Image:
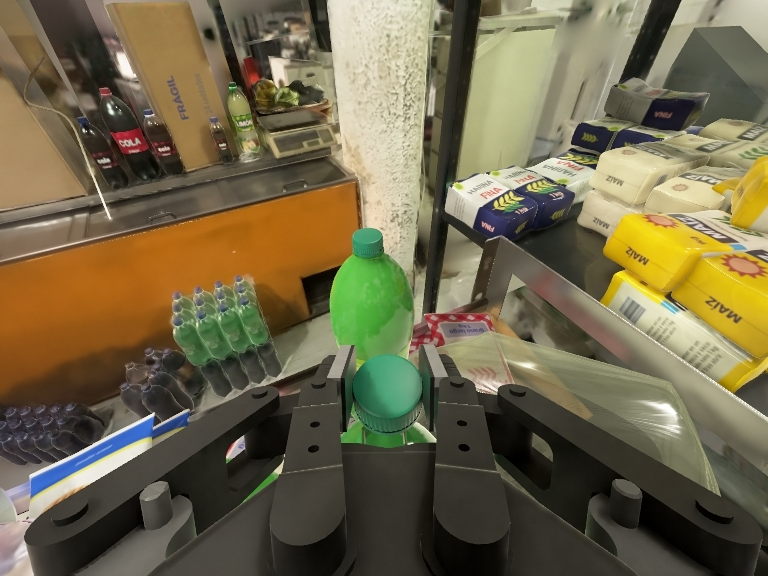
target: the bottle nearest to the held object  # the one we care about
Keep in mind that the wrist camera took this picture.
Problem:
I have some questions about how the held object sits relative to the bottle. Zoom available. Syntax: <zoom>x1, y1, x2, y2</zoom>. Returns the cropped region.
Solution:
<zoom>320, 350, 470, 500</zoom>
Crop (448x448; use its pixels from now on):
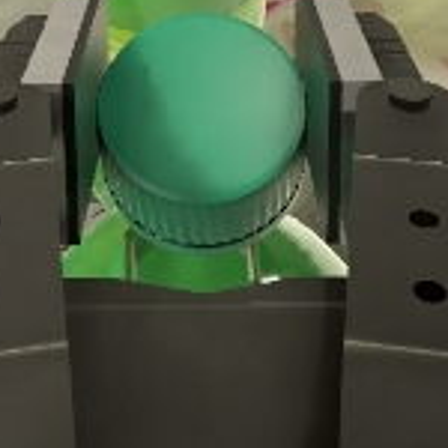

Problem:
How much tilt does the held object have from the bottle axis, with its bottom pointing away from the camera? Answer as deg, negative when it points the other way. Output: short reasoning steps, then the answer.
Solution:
Bottom at (203, 151)
10 mm back along its center line: (202, 120)
If it were straight, that would be at (202, 116)
The difference has a component of 3.7 px towards the camera
At about 6.1 px/mm, that's 3.7 / 6.1 = 0.6 mm
Its tail end leans asin(0.6 / 10) = 3° that way, so its bottom points away from the camera
Answer: +3

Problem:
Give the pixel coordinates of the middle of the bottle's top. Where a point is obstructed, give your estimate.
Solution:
(191, 256)

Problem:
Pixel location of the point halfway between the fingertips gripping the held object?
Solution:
(202, 57)

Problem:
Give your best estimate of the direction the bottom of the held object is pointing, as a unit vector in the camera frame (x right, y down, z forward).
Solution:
[0.02, 0.71, 0.71]

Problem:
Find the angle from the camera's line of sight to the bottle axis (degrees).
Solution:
24°

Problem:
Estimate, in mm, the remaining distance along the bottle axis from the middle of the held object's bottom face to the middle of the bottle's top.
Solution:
35.9 mm

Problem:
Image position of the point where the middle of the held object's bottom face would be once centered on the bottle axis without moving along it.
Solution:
(185, 152)

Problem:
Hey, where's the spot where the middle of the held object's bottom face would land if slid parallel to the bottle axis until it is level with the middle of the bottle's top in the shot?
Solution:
(206, 254)
